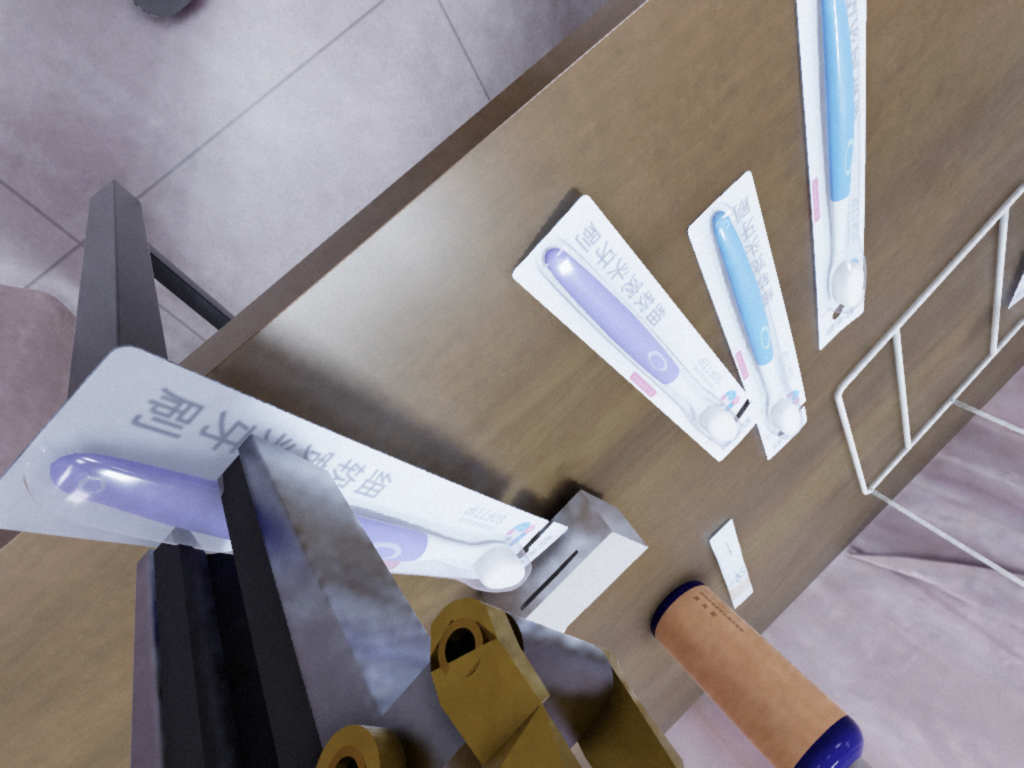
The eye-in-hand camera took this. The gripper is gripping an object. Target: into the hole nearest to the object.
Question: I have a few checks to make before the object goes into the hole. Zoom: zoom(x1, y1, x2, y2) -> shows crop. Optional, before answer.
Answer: zoom(210, 310, 630, 730)
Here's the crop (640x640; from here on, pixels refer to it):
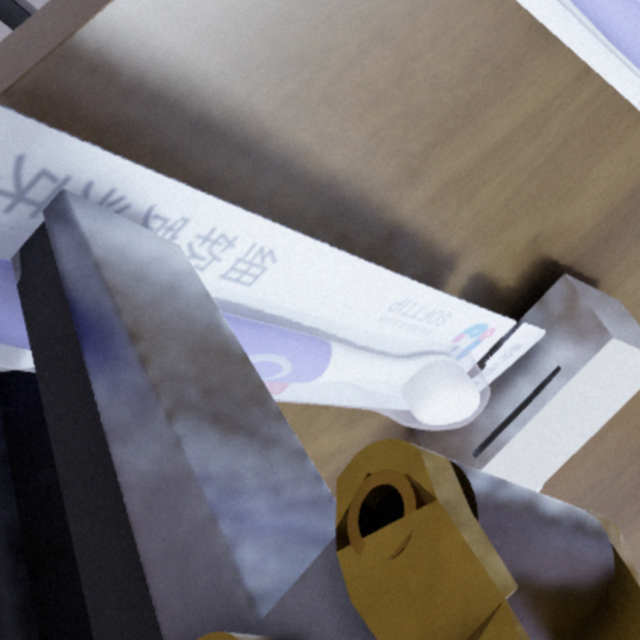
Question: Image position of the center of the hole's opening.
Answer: [516, 412]
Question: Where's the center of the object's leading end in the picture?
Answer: [501, 371]
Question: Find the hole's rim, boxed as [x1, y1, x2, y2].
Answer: [474, 365, 559, 457]
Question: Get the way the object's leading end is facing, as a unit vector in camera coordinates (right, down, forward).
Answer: [0.42, 0.34, 0.84]
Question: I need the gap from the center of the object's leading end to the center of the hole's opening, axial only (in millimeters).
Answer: 3.4
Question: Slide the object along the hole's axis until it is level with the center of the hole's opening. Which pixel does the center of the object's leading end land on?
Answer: [507, 373]
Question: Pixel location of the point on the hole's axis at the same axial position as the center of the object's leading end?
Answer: [510, 410]
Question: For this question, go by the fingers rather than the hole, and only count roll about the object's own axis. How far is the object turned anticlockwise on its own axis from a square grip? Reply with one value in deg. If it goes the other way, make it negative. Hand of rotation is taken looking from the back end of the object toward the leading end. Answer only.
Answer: -7.6
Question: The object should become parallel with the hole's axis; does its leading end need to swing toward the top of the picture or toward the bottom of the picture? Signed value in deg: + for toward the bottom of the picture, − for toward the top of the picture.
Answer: 1.9
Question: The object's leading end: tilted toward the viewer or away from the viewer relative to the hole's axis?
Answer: Away
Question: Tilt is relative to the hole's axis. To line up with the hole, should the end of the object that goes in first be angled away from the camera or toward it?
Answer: toward
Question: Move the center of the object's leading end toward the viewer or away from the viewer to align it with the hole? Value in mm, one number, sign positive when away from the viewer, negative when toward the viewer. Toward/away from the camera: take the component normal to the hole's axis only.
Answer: -7.4
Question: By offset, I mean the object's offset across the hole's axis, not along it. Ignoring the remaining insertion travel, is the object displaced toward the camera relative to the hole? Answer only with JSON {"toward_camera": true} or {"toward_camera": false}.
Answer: {"toward_camera": false}
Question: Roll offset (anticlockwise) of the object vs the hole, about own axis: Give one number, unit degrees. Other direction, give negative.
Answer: -1.2
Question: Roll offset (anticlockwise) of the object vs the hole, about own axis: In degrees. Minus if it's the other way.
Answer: -1.2
